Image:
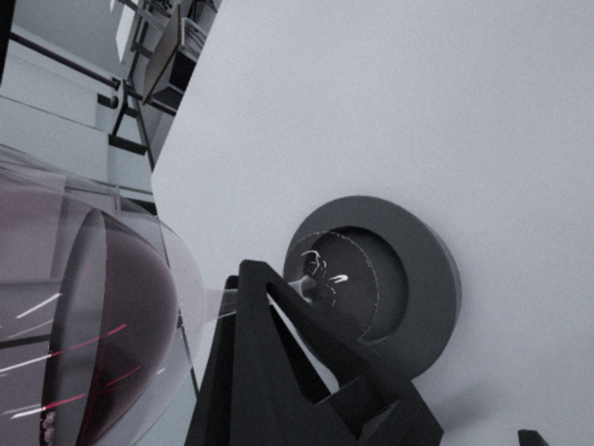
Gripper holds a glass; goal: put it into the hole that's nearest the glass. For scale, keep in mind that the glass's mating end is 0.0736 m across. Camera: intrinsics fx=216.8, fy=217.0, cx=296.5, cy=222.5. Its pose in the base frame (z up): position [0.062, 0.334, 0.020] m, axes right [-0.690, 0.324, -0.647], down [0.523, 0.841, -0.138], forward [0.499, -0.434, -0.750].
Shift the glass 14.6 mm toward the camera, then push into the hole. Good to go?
Not yet. Tilt the glass's rear end 3° away from the camera, pivoting on its leading end. Then make that move, and slide it straight in.
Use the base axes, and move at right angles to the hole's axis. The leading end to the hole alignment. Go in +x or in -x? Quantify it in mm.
-x, 14.2 mm
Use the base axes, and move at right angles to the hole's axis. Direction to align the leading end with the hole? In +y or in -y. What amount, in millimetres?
+y, 3.4 mm
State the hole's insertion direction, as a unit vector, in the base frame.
[0.00, 0.00, -1.00]
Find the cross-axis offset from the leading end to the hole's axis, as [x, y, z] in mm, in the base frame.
[-14.2, 3.4, 0.0]
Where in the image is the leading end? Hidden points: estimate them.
(323, 286)
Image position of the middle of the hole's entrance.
(346, 282)
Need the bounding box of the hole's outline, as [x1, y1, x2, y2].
[302, 226, 408, 345]
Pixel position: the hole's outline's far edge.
(302, 288)
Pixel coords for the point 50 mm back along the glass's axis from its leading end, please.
(271, 294)
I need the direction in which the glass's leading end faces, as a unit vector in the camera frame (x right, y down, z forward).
[0.60, 0.15, 0.78]
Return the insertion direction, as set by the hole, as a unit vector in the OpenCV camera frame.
[0.65, 0.14, 0.75]
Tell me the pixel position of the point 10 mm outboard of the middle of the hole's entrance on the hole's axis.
(338, 283)
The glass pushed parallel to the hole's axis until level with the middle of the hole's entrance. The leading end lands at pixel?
(327, 285)
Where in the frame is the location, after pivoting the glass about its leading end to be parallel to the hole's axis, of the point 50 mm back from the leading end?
(267, 294)
